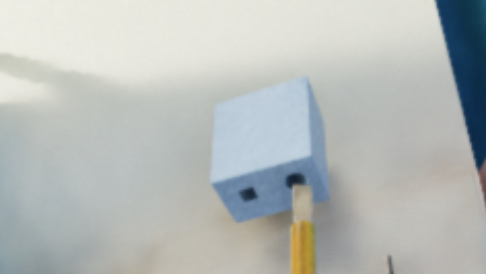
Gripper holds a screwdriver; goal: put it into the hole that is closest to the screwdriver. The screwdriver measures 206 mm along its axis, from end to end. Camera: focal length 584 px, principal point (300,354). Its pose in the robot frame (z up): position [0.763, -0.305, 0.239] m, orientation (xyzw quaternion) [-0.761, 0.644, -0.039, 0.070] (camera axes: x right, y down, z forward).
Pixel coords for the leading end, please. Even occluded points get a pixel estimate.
(302,185)

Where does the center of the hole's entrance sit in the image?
(296,181)

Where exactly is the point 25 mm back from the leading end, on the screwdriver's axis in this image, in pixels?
(305,254)

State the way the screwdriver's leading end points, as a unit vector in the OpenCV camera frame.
[-0.03, -0.94, 0.33]

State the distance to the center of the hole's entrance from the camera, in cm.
20.0 cm

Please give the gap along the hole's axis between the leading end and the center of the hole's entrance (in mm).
4.9 mm

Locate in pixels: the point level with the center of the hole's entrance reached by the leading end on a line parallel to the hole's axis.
(302,174)

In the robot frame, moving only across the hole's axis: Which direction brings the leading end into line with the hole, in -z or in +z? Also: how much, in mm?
-z, 3.0 mm

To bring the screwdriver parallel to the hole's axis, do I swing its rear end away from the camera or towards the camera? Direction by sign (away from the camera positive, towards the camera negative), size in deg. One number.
-9.4

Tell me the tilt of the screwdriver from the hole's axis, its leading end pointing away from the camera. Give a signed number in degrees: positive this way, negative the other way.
-9.4

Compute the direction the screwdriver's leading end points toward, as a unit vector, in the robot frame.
[0.96, 0.20, -0.18]

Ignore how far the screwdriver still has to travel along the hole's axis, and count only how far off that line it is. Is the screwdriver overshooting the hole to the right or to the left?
right

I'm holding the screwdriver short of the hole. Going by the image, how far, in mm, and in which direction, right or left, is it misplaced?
1.9 mm, right

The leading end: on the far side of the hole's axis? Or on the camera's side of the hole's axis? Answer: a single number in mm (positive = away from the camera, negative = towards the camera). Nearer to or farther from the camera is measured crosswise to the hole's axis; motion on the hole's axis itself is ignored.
-3.2

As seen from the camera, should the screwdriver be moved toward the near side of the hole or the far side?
far

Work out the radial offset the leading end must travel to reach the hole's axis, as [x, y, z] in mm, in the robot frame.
[-1.4, 1.7, -3.0]
